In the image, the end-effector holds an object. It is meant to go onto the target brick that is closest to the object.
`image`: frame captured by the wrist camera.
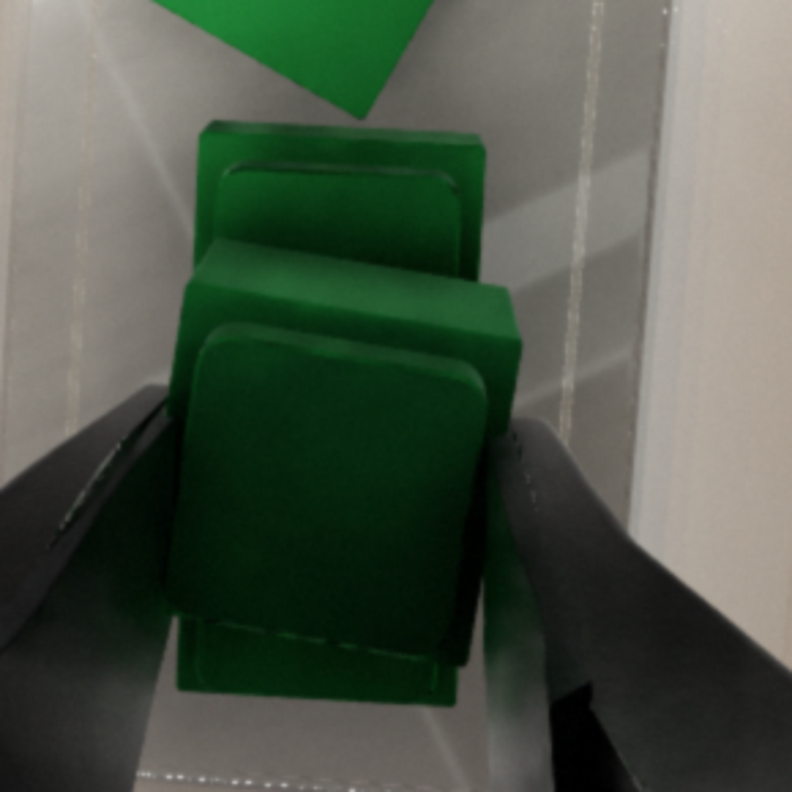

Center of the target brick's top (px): (326, 439)
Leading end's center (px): (337, 406)
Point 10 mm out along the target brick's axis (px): (322, 476)
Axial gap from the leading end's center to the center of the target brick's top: 1.3 mm
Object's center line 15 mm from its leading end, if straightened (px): (332, 461)
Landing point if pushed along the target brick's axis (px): (338, 402)

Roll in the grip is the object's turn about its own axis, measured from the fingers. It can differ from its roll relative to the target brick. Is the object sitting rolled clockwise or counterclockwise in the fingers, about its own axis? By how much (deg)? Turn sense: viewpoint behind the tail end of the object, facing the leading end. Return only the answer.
7.2° clockwise

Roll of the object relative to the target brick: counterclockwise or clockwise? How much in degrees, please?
6.5° clockwise

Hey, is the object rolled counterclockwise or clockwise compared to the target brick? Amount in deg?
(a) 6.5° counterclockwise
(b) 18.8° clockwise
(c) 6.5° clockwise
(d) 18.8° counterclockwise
c

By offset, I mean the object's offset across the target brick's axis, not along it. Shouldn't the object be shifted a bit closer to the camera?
No

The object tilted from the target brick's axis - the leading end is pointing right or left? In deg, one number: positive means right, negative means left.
+1.2
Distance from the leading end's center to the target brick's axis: 4.3 mm
